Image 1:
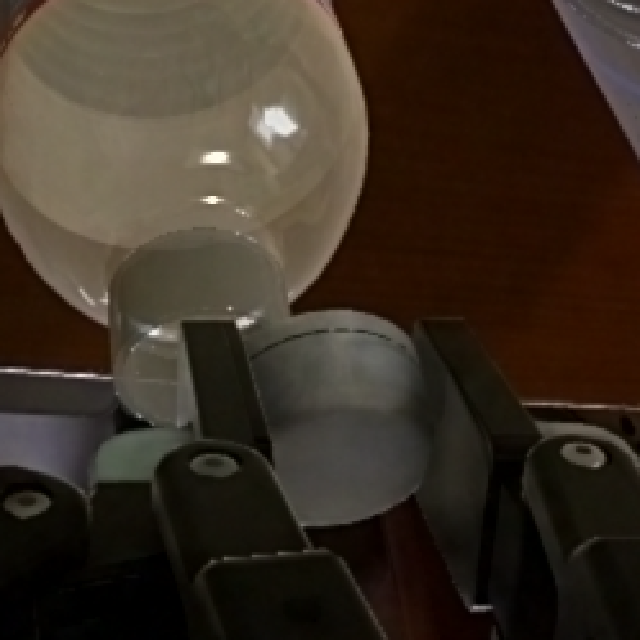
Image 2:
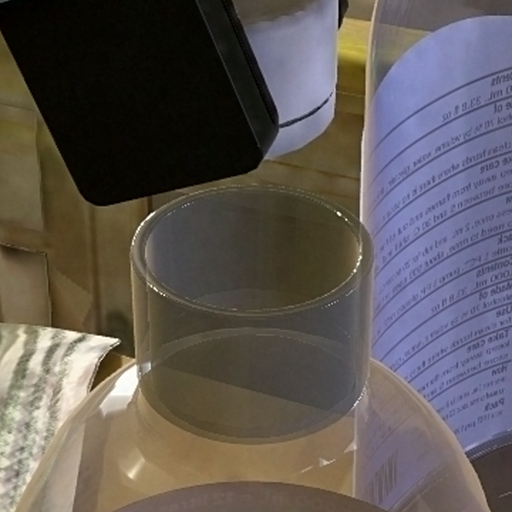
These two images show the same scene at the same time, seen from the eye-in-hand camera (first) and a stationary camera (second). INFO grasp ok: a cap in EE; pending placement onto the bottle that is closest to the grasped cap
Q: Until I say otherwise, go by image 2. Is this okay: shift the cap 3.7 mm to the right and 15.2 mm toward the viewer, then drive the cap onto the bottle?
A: Yes. It's already straight, so go ahead.
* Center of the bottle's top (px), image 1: (206, 373)
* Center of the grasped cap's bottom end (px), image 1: (318, 378)
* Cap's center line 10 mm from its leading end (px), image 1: (330, 437)
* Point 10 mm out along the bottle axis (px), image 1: (213, 428)
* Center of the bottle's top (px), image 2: (251, 245)
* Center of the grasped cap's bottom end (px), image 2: (216, 106)
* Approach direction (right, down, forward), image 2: [0.00, 0.85, 0.52]
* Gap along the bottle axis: 8.5 mm
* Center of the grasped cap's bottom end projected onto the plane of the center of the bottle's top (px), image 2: (217, 172)
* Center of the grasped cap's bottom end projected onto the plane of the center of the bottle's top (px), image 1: (309, 331)
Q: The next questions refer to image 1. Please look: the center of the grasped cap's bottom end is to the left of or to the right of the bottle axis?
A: Right
